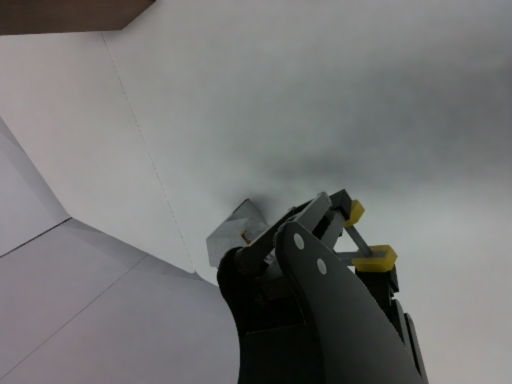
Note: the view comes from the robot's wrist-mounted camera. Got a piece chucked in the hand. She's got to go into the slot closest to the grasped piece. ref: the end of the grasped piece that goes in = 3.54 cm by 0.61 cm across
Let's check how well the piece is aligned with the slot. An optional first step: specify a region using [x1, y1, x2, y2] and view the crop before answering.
[190, 140, 410, 360]
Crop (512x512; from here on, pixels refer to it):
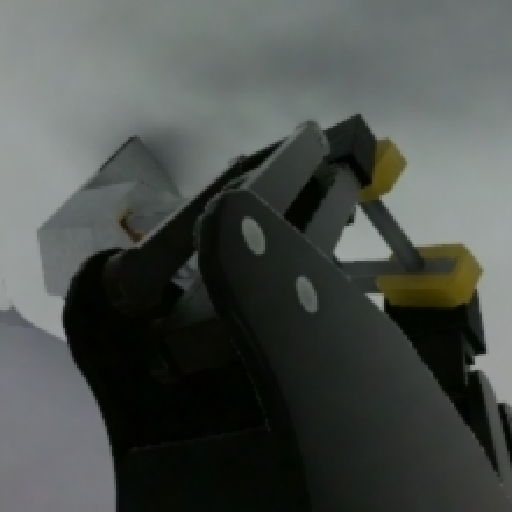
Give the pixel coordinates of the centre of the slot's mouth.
(151, 251)
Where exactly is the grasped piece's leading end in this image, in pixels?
(150, 251)
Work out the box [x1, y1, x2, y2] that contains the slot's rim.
[118, 210, 182, 292]
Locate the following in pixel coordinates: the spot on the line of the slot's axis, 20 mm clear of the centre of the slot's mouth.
(179, 252)
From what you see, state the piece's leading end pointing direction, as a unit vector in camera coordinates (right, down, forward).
[-0.48, 0.25, 0.84]
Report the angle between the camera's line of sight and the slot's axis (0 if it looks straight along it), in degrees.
31°
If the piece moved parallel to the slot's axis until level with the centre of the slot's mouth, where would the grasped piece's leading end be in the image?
(146, 251)
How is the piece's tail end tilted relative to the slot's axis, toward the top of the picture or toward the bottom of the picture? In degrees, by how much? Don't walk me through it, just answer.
up, 4°
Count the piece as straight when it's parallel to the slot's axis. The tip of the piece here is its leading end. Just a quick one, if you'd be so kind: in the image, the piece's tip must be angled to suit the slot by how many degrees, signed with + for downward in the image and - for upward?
-4°
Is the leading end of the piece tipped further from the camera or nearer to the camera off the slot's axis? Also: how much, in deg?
further, 2°
